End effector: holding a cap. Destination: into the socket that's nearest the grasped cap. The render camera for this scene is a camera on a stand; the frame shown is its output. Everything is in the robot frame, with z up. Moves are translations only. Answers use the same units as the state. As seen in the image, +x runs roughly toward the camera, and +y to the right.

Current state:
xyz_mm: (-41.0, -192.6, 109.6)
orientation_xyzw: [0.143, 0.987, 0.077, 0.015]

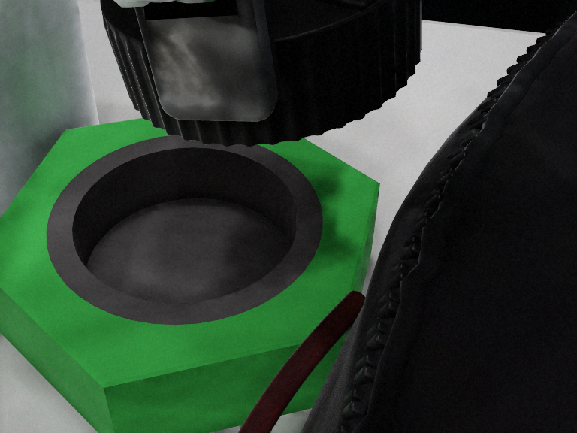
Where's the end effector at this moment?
(-41.0, -192.6, 109.6)
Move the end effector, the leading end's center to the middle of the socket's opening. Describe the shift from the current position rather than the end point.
(-23.4, -25.9, -71.6)
